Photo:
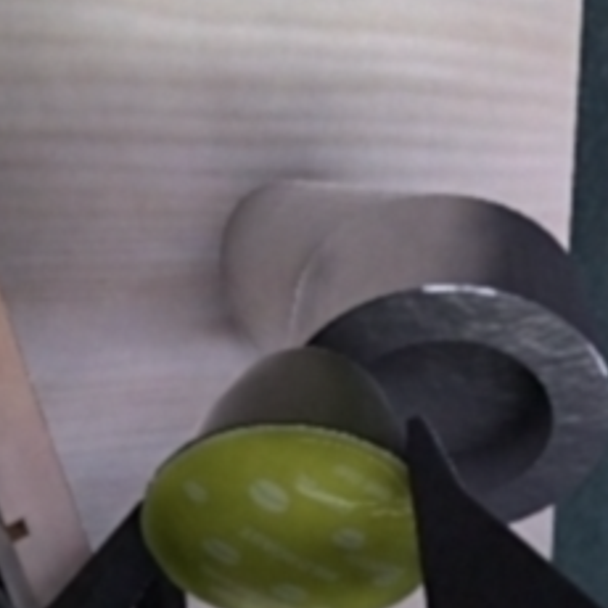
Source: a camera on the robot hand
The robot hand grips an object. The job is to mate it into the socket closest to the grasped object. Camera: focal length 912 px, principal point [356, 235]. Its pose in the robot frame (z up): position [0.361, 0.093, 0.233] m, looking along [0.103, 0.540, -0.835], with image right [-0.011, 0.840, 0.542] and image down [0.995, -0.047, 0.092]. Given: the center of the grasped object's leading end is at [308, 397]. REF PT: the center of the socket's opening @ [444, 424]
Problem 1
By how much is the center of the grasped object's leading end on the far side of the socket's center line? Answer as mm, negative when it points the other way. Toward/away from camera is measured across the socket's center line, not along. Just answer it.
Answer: -6
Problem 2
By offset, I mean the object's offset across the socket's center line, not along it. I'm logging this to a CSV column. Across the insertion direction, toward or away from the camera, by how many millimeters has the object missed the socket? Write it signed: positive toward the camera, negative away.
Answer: 6
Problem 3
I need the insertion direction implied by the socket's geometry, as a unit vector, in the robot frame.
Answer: [-0.44, 0.52, -0.73]
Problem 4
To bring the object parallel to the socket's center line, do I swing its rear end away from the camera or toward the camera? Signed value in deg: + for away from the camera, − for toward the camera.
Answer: -1
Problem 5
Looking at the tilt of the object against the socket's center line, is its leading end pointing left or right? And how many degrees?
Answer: 0°
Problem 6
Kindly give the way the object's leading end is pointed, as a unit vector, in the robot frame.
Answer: [-0.46, 0.51, -0.73]
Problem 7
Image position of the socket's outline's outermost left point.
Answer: [336, 419]
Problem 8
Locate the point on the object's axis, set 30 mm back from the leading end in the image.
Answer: [295, 512]
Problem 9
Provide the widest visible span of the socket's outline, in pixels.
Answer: 217 px
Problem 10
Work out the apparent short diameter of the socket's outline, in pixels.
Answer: 159 px
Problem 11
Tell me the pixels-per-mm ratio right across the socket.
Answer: 4.7
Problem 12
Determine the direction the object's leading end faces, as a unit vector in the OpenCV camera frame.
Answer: [0.03, -0.55, 0.84]
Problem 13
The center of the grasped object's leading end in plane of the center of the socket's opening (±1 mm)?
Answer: Yes
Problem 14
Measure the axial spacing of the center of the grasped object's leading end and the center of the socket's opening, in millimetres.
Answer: 0 mm
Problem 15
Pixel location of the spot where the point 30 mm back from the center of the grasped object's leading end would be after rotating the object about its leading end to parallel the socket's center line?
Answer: [293, 511]
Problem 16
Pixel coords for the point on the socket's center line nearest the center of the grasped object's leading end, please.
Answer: [444, 425]
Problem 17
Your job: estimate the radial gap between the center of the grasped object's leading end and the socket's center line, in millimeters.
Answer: 29 mm
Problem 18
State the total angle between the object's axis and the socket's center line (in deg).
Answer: 1°
